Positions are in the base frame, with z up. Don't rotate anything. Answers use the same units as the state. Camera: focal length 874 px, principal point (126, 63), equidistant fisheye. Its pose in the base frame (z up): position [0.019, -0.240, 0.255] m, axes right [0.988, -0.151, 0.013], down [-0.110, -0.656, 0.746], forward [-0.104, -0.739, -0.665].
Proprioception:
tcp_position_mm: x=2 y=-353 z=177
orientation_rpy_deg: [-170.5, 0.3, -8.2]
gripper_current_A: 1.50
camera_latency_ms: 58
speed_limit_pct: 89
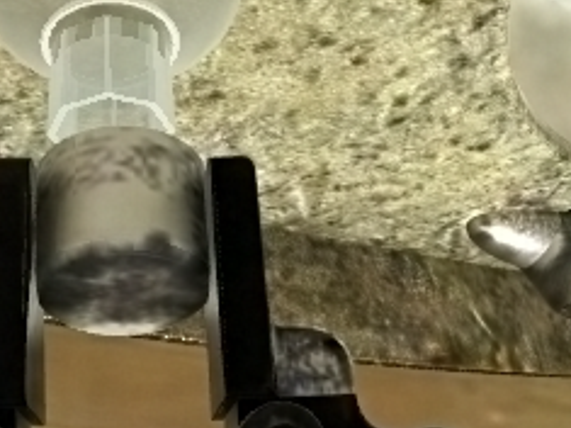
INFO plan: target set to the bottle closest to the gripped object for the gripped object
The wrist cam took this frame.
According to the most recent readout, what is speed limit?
89%

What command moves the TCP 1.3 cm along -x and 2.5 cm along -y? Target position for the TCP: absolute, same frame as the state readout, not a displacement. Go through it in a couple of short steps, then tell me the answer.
Now at x=2 y=-353 z=177
Move by x=-13 y=-25 z=0
x: 2 - 13 = -11
y: -353 - 25 = -378
z: 177 + 0 = 177
Answer: x=-11 y=-378 z=177
